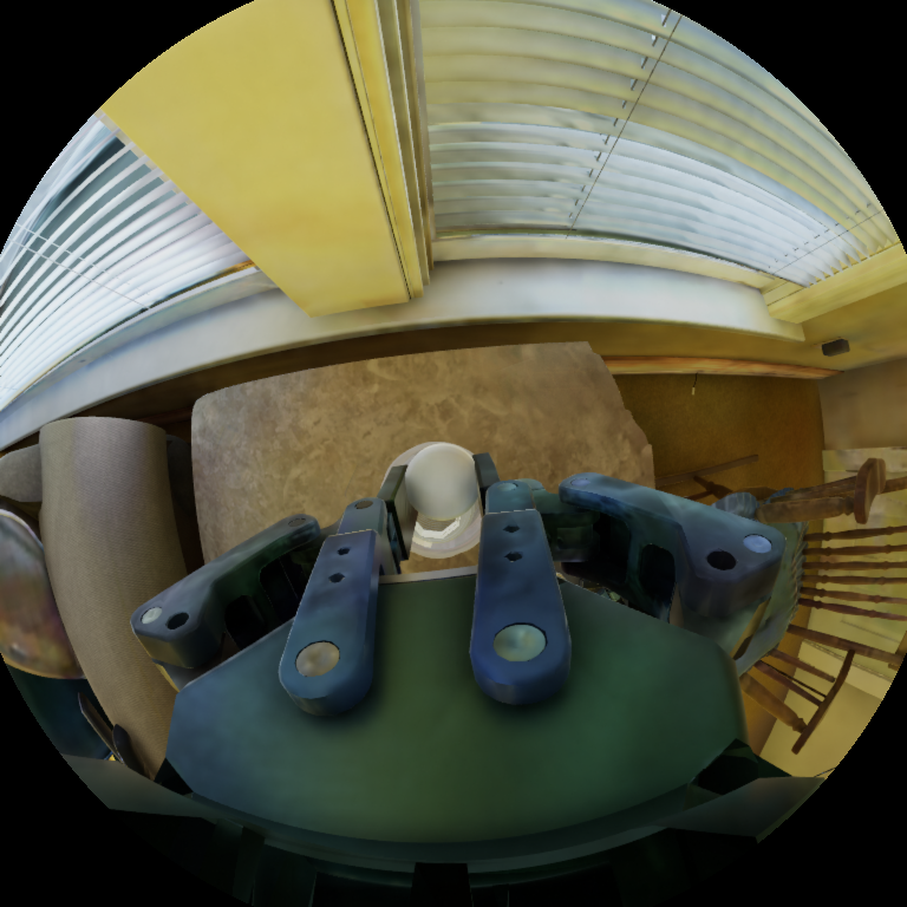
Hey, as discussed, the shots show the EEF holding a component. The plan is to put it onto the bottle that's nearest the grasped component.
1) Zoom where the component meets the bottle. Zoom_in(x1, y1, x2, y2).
zoom_in(370, 390, 550, 570)
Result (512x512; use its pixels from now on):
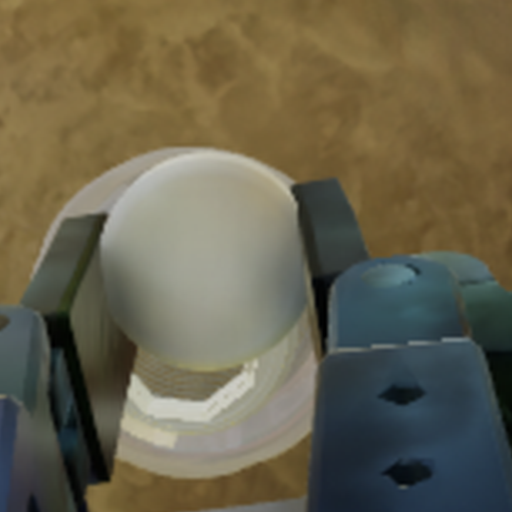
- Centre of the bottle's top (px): [183, 347]
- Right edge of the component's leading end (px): [312, 254]
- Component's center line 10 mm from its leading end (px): [205, 267]
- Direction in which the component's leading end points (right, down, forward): [0.00, -0.09, 1.00]
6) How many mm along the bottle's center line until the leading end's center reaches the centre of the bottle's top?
Can't tell exactly from nearly end-on: probably 0 to 10 mm. A side view would help.
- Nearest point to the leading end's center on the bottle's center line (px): [181, 353]
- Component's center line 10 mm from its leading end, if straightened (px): [207, 258]
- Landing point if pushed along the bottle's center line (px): [209, 252]
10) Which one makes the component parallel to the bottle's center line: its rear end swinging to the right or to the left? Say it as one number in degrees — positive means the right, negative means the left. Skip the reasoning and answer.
1
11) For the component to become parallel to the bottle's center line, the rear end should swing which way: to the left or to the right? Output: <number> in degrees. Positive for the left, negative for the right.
-1
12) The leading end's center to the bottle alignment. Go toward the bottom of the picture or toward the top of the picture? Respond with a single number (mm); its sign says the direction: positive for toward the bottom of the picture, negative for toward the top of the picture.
13.7
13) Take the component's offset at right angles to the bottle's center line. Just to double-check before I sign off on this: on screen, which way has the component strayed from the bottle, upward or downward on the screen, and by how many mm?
Upward, 13.7 mm
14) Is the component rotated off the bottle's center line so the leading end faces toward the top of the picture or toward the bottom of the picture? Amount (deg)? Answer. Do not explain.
Up, 7°
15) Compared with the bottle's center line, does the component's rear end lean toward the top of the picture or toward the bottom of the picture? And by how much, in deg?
Down, 7°
